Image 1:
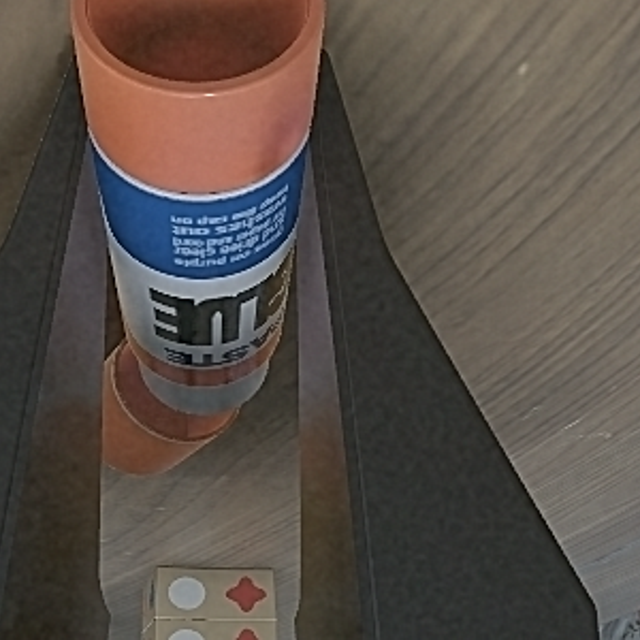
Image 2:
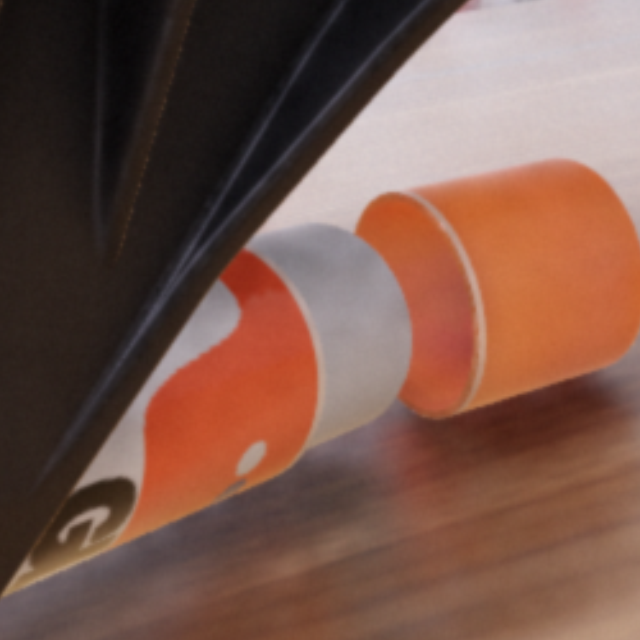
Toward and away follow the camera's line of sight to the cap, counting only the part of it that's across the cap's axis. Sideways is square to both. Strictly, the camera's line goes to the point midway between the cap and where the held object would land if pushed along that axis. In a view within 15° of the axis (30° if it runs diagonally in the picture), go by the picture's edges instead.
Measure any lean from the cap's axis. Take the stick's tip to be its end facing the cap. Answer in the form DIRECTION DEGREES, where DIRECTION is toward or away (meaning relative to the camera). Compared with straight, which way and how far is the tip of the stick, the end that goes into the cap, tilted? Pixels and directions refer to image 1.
away 19
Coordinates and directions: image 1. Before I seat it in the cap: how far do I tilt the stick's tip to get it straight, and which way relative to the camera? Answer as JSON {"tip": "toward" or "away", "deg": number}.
{"tip": "toward", "deg": 19}
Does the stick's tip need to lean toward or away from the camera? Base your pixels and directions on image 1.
It needs to lean toward the camera.
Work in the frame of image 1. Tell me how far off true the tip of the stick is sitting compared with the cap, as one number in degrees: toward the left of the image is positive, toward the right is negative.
-16°
